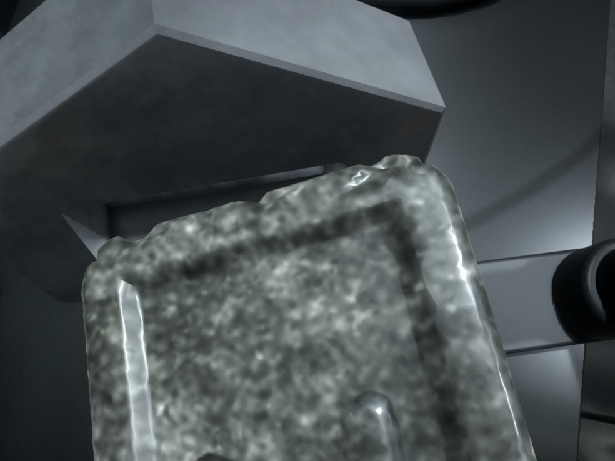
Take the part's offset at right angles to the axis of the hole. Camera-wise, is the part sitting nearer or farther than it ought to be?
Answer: nearer

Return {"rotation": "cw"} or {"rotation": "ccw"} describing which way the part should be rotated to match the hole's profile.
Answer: {"rotation": "cw"}

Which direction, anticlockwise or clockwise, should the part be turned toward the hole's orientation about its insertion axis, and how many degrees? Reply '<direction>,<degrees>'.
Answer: clockwise,17

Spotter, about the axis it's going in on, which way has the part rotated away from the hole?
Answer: Counterclockwise

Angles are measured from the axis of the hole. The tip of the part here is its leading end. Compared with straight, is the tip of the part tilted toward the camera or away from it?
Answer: The tip is tilted 9° toward the camera.

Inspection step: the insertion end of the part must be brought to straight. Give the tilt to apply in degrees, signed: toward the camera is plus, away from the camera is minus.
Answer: -9°

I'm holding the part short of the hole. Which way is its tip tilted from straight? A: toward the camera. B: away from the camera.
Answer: A

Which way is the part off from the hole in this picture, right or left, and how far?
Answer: Right, 9 mm

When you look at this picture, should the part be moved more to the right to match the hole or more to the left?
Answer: left

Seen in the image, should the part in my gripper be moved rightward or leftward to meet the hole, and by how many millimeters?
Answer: Leftward, 9 mm
